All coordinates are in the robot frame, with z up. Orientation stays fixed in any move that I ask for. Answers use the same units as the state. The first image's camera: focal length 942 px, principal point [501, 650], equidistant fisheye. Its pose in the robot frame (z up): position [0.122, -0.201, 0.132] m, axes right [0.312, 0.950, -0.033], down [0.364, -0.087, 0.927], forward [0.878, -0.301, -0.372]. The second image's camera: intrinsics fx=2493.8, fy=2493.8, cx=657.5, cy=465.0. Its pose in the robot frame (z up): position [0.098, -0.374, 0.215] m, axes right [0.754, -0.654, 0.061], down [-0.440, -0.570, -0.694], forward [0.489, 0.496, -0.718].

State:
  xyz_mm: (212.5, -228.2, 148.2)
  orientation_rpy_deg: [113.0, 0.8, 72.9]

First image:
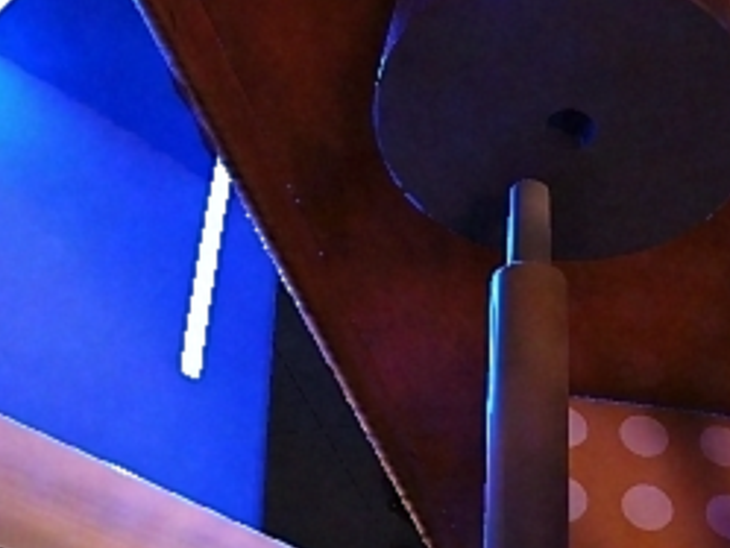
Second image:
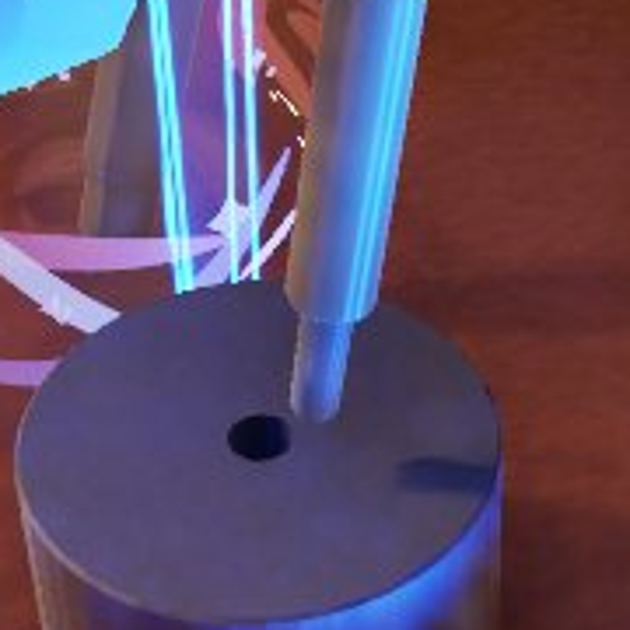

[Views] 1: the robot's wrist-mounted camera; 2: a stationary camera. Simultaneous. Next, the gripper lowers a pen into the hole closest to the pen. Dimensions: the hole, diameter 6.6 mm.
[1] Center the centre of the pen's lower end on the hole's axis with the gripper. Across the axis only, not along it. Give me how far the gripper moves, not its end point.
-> (-2.8, 5.9, 0.0)
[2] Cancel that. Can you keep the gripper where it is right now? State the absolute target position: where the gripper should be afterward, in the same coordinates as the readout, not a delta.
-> (212.5, -228.2, 148.2)
